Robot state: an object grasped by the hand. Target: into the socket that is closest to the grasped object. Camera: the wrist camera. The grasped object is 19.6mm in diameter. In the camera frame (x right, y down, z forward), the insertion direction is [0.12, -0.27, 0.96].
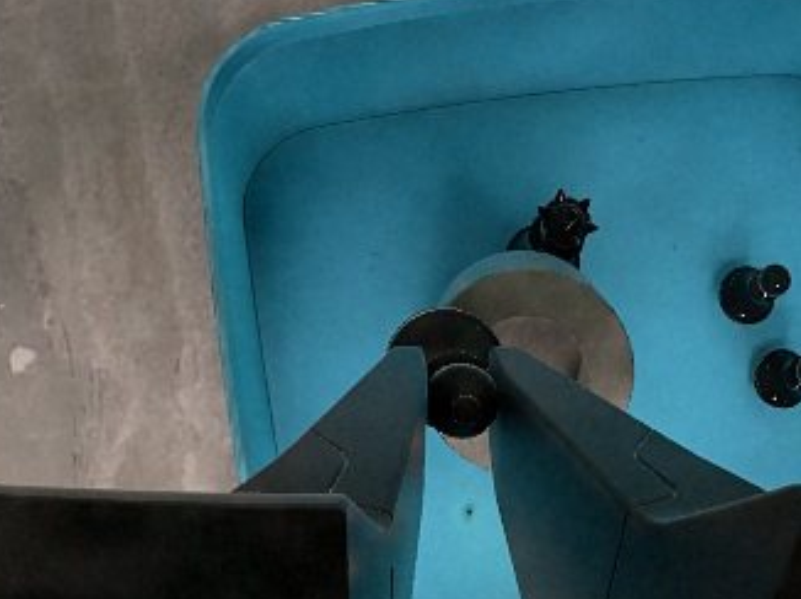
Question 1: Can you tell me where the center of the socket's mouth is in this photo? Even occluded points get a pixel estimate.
(527, 377)
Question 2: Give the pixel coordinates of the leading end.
(442, 363)
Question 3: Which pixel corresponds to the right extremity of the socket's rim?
(589, 379)
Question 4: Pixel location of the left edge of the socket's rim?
(464, 375)
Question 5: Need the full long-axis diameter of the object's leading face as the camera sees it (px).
117
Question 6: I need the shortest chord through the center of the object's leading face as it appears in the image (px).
113
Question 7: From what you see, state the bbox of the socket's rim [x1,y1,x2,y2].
[465, 315, 589, 435]
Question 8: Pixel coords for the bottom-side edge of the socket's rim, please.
(524, 436)
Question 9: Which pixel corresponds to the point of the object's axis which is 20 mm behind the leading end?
(455, 388)
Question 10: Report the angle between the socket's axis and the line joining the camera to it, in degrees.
16
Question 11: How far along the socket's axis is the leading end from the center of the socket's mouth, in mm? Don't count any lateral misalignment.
2.3 mm
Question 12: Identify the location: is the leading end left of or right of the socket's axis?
left
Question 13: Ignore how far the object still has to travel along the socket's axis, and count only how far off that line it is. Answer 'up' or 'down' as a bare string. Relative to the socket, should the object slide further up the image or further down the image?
down
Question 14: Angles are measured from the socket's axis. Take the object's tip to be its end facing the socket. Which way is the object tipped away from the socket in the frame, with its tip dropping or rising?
dropping
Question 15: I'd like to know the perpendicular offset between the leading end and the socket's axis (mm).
14.5
